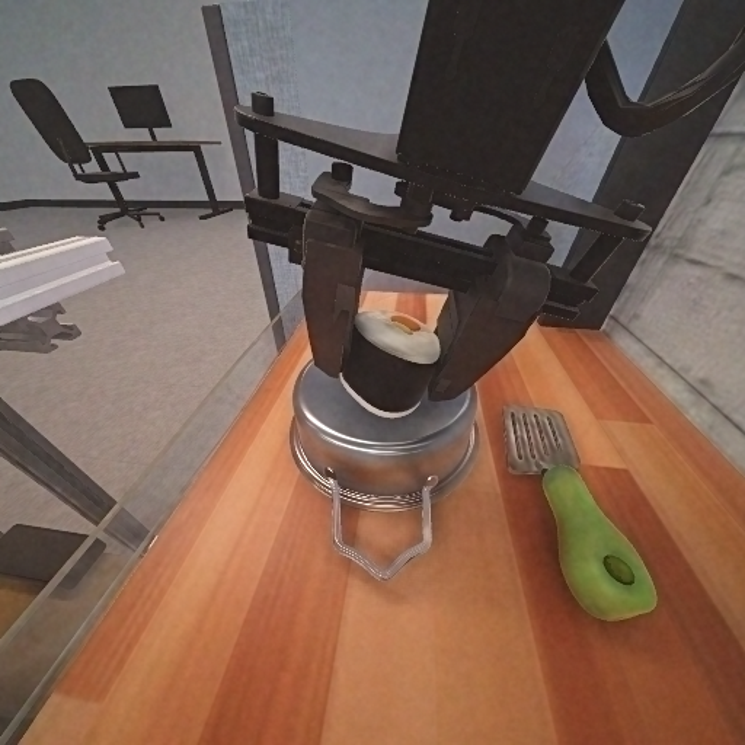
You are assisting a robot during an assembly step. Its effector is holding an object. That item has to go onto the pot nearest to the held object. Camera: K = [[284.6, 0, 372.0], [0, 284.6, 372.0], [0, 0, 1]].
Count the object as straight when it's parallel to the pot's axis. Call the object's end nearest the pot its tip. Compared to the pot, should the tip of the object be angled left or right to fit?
Right.
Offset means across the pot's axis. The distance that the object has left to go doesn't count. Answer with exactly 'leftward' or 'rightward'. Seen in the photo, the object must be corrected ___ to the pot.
rightward
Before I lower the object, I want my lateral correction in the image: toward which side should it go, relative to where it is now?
The right.
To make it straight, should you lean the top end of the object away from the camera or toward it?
toward
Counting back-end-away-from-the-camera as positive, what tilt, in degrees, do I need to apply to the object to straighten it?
-3.5 degrees
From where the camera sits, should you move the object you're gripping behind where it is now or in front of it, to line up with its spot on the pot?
Behind
